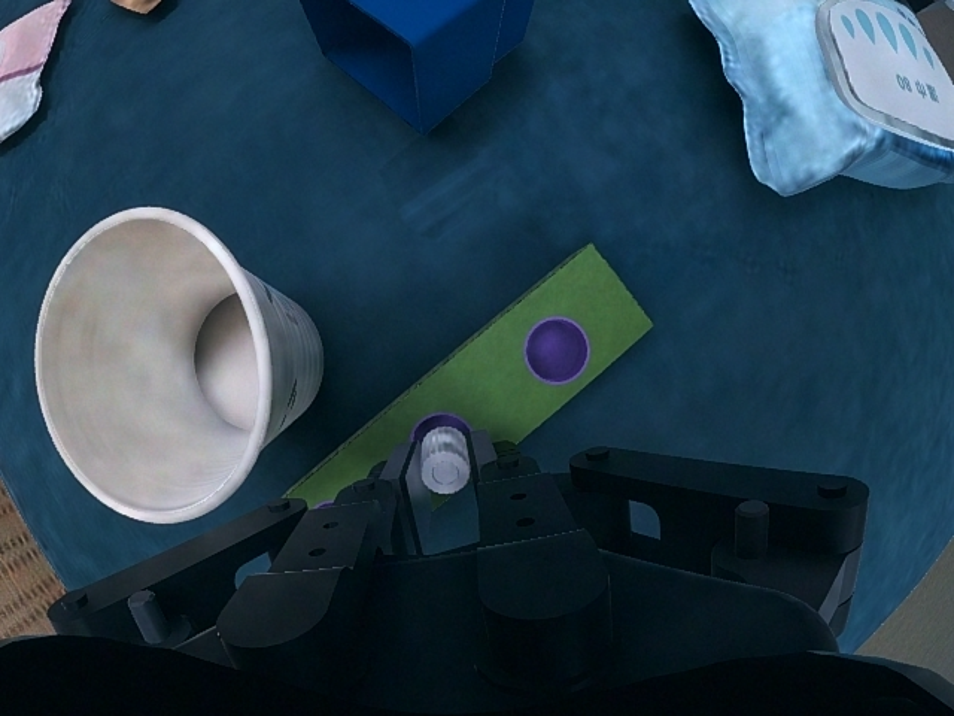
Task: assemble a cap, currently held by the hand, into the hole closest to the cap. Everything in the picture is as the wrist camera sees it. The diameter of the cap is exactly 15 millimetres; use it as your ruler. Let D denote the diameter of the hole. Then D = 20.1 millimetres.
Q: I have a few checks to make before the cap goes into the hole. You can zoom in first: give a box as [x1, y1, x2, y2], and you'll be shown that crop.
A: [350, 390, 500, 540]
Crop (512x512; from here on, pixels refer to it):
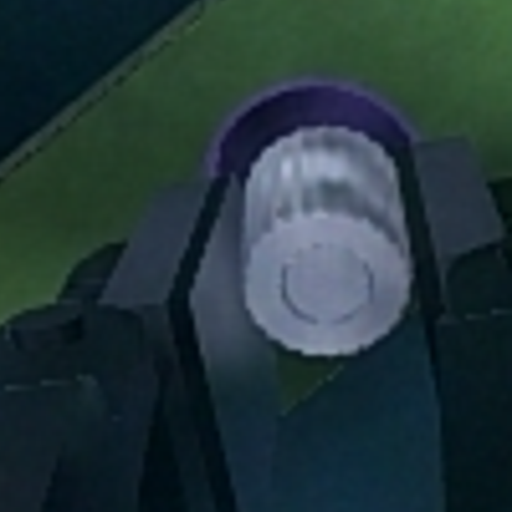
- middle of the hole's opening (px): x=317, y=191
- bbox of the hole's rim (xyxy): [209, 86, 425, 293]

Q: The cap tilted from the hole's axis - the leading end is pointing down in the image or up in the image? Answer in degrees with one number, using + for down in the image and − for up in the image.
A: -10
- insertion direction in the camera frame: [-0.06, -0.05, 1.00]
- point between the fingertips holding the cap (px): x=334, y=291
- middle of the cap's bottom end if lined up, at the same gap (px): x=316, y=196
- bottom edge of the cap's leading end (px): x=326, y=271
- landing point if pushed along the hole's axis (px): x=325, y=194
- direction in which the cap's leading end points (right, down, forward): [-0.06, -0.22, 0.97]
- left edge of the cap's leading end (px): x=243, y=199
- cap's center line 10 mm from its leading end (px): x=326, y=245
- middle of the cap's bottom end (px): x=325, y=198
